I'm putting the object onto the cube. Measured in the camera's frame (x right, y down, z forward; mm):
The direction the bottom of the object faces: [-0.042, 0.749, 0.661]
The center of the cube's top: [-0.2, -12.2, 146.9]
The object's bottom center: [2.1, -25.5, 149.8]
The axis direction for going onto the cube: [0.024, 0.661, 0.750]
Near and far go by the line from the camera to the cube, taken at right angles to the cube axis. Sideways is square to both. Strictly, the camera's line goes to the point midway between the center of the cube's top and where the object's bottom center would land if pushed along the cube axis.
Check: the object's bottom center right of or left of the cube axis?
Right
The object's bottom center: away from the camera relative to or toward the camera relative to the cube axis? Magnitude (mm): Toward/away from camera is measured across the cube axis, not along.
Away, 11.8 mm
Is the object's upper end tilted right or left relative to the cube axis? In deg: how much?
Right, 4°
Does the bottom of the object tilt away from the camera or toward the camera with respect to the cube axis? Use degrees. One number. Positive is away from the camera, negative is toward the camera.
-7
